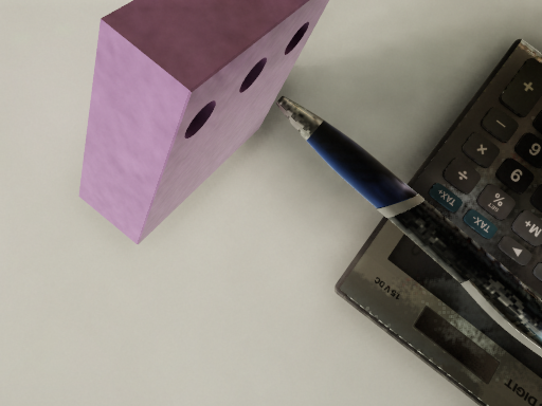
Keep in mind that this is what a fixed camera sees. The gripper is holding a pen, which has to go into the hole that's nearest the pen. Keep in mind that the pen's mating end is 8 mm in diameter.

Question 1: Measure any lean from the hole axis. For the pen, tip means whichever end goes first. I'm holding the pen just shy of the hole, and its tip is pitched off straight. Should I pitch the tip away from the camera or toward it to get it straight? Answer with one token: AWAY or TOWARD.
AWAY
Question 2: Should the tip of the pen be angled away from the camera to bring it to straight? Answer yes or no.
yes
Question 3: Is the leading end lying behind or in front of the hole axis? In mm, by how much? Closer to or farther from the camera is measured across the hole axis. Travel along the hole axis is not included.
in front, 1.8 mm
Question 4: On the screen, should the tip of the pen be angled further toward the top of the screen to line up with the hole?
No
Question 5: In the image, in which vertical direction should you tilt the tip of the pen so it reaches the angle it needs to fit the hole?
Down
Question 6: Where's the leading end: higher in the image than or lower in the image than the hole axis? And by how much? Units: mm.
lower, 0.8 mm
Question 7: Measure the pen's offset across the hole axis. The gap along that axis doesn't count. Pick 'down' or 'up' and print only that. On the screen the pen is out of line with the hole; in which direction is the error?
down
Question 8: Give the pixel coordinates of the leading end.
[279, 99]
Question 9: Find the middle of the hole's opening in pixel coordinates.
[253, 75]
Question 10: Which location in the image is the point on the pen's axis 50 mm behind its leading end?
[401, 204]
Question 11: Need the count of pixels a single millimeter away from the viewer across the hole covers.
0.7
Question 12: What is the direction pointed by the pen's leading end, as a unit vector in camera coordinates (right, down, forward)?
[-0.76, -0.65, -0.06]
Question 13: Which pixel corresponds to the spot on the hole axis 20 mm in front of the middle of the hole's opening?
[303, 115]
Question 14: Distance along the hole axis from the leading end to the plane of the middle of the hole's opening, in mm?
11.4 mm
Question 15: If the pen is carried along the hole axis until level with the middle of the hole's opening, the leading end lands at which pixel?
[250, 76]
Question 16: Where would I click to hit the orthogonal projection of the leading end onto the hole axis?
[281, 98]
